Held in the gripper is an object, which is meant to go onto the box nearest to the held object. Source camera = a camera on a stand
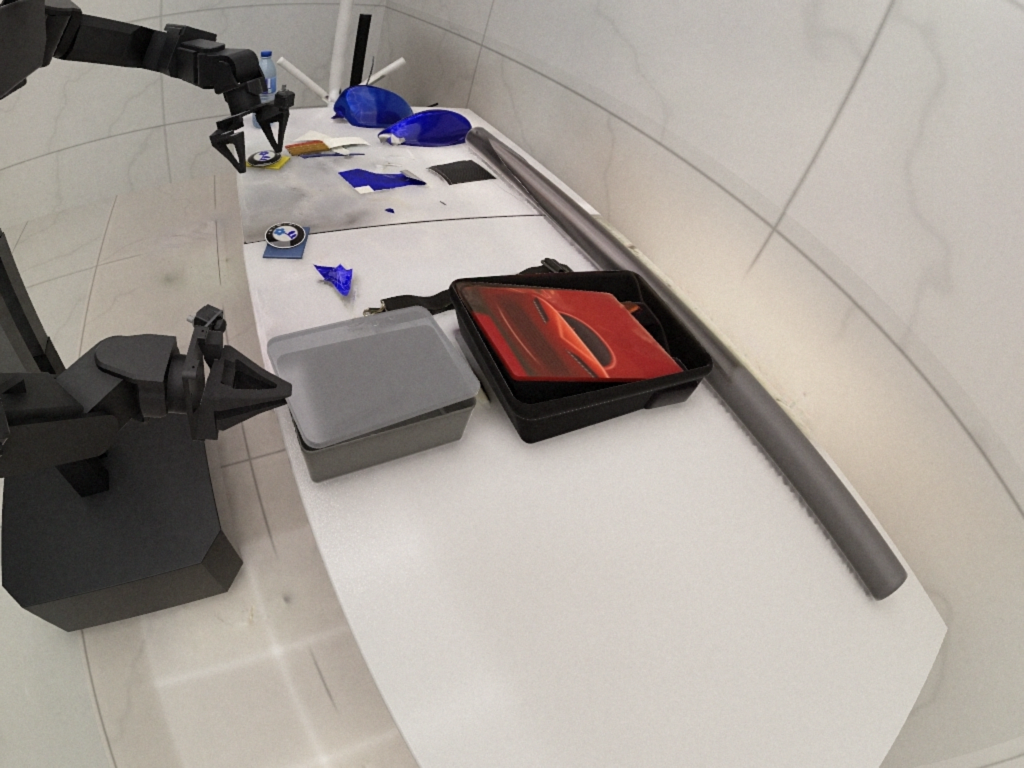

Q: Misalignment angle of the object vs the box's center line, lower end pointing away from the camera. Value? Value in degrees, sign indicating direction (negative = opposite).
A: 1
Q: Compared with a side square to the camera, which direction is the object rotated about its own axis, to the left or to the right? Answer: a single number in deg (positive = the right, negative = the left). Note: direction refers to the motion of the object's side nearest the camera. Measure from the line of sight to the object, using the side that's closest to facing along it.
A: 34
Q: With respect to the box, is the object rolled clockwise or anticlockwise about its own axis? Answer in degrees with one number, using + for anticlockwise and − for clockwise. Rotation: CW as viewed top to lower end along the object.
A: 7
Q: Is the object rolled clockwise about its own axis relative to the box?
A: no
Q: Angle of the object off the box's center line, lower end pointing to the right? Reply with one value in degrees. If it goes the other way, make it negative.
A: -6
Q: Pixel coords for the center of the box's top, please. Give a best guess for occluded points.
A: [373, 380]
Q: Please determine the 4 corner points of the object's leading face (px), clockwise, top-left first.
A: [263, 344], [422, 308], [483, 393], [308, 452]
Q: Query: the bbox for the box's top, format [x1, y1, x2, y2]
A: [274, 323, 480, 455]
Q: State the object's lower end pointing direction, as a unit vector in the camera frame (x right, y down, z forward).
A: [-0.34, 0.63, 0.70]
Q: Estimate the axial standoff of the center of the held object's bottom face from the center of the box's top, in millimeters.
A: 20.0 mm
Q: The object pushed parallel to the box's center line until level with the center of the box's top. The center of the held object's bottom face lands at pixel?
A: [372, 381]
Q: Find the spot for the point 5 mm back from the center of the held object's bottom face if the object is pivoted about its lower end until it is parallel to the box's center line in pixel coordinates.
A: [373, 365]
